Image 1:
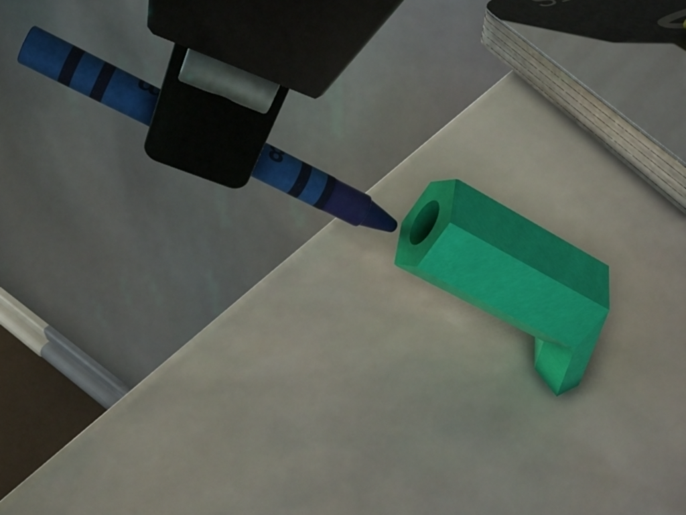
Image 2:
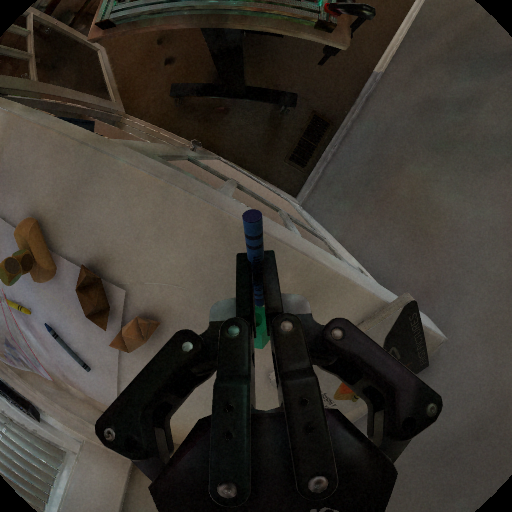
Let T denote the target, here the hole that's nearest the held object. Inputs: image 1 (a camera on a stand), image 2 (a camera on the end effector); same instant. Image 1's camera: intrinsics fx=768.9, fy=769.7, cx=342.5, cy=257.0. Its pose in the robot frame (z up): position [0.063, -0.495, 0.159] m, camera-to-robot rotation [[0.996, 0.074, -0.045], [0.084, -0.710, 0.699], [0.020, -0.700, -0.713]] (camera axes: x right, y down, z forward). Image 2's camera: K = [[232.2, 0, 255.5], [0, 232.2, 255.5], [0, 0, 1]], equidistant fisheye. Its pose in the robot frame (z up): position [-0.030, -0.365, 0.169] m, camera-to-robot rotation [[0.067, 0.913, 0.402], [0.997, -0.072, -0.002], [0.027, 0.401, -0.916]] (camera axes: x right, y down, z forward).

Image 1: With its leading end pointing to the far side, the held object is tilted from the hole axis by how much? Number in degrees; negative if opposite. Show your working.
If it were straight, the held object would be seen about 68° from end-on
It's seen about 69° from end-on
Its tail end leans 69 - 68 = 1° to the far side, so its leading end points to the near side
So: -1
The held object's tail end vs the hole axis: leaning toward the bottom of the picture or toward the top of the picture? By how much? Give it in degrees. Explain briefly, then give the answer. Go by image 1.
Leading end at (396, 227)
50 mm back along its center line: (196, 128)
If it were straight, that would be at (199, 123)
The difference has a component of 6.1 px toward the bottom of the picture
At about 4.79 px/mm, that's 6.1 / 4.79 = 1.3 mm
Its tail end leans asin(1.3 / 50) = 1° that way, so its leading end points toward the top of the picture
So: down, 1°
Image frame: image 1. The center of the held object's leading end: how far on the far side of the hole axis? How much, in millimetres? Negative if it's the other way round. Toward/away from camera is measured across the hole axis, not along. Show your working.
Image 1: leading end at (396, 227), hole at (424, 222)
Image 2: leading end at (260, 307), hole at (254, 319)
Let g be the gap along the axis, d the offset away from image 1's camera, and s the offset downward in image 1
s ≈ 4.0 mm
In image 1 it looks 5.1 mm out along the axis: 0.92 g + 0.4 d - 0.01 s = 5.1
In image 2 it looks 5.2 mm across the axis (right is positive): 0.84 d - 0.54 s = 5.2
Solving: g = 1.8 mm, d = 8.8 mm
So: 8.8
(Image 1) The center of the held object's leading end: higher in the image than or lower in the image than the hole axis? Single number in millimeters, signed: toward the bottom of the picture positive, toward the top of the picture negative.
4.0
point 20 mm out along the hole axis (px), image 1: (347, 180)
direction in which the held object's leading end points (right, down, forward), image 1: [0.86, 0.40, 0.32]
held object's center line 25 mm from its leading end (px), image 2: (258, 290)
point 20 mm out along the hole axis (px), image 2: (253, 308)
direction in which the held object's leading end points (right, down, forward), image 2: [0.05, 0.60, 0.80]
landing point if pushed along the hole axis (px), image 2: (260, 308)
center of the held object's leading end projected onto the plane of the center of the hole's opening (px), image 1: (402, 231)
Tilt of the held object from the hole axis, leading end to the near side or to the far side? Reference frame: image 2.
near side
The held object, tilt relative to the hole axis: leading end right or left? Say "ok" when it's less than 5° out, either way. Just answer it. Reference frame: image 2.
ok
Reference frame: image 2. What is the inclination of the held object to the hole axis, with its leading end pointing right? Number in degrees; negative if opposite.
0
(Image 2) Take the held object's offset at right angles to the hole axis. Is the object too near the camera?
No
